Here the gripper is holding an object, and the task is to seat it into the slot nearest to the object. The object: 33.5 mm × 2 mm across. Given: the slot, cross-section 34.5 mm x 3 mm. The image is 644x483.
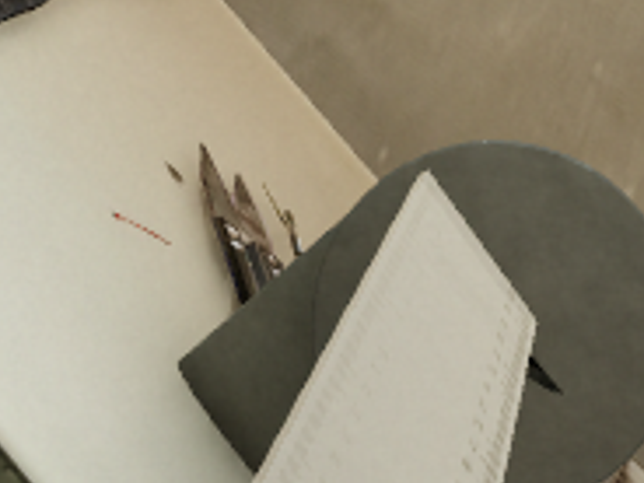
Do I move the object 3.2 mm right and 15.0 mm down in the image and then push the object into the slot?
Not yet. Swing the object's rear end 4° right and 10° up in the image, pivoting on its leading end. Twist it 5° counterclockwise, as seen from its rear end. Then make that move, and push it straight in.
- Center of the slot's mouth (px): [495, 326]
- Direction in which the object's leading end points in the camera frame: [0.11, -0.09, 0.99]
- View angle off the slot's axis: 4°
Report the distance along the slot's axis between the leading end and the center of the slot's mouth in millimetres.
Unclear from nearly end-on: roughly 2 to 49 mm. A side view would help.
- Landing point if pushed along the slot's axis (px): [477, 244]
